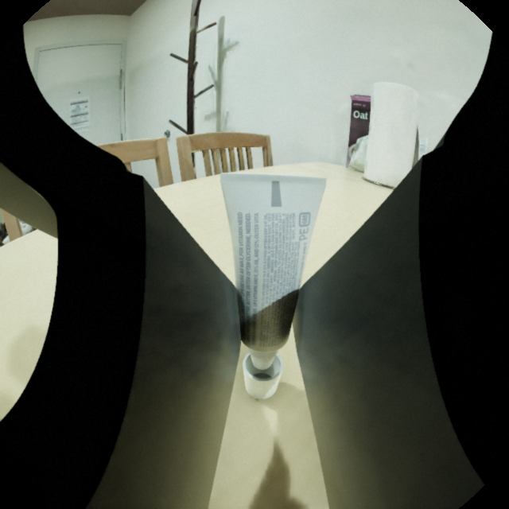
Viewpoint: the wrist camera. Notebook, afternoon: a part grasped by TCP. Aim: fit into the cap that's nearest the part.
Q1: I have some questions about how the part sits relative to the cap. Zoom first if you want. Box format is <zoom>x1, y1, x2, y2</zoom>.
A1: <zoom>210, 280, 330, 400</zoom>
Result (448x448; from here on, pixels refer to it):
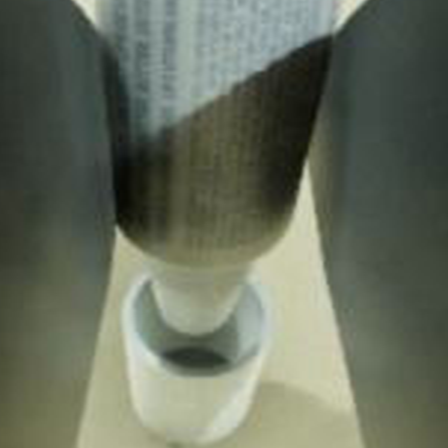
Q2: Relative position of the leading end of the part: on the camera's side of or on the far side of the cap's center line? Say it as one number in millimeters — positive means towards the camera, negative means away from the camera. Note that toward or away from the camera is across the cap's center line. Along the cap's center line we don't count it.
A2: 0.2
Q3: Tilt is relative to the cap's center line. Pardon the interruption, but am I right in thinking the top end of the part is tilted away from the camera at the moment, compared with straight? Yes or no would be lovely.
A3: Yes
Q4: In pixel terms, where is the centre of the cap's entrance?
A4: (198, 313)
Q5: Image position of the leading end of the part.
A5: (194, 310)
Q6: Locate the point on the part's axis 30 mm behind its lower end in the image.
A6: (215, 72)
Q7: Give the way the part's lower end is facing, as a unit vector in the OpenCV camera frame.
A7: [-0.03, 0.90, 0.44]
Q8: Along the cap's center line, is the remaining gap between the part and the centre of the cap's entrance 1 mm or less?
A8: Yes
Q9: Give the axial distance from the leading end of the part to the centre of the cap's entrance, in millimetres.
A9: 0.9 mm
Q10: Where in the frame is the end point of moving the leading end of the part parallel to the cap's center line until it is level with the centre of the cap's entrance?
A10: (193, 314)
